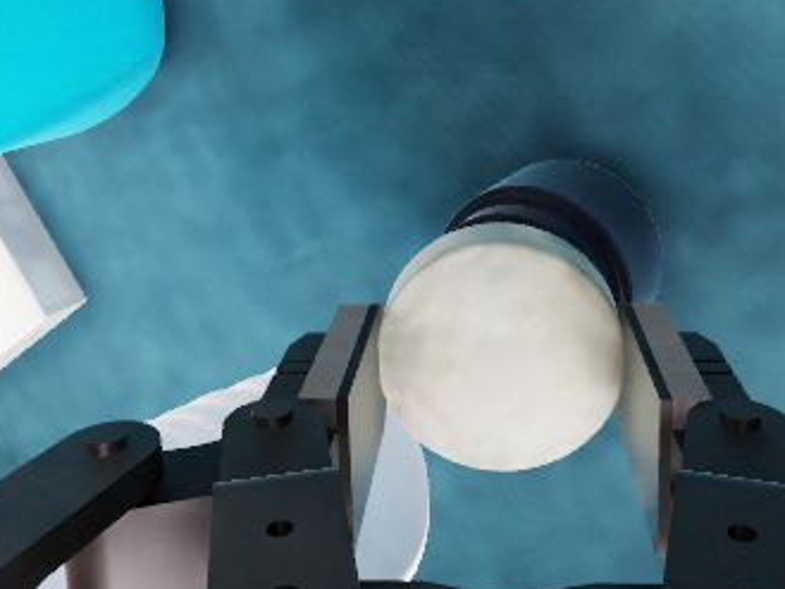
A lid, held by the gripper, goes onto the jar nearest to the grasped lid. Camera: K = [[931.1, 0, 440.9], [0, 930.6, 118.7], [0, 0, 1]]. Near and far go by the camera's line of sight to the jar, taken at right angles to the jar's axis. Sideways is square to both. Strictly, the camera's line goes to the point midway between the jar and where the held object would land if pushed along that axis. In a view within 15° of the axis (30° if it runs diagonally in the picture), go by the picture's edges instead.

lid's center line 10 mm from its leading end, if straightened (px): [474, 357]
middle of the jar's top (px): [506, 309]
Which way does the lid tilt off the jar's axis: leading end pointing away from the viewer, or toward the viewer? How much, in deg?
16° away
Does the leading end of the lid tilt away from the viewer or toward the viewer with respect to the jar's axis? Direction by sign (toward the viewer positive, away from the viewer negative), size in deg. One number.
-16
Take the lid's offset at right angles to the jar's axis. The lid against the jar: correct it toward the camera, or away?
away
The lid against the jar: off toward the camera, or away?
toward the camera
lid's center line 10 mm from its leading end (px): [500, 360]
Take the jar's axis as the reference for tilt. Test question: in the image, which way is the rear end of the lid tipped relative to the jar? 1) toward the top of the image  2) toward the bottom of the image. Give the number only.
2
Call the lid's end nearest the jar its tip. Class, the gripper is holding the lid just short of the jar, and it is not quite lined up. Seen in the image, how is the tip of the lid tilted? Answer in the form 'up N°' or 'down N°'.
up 19°
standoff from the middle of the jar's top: 10 mm
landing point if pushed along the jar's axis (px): [522, 311]
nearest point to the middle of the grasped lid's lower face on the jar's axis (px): [483, 330]
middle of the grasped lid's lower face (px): [500, 332]
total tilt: 25°
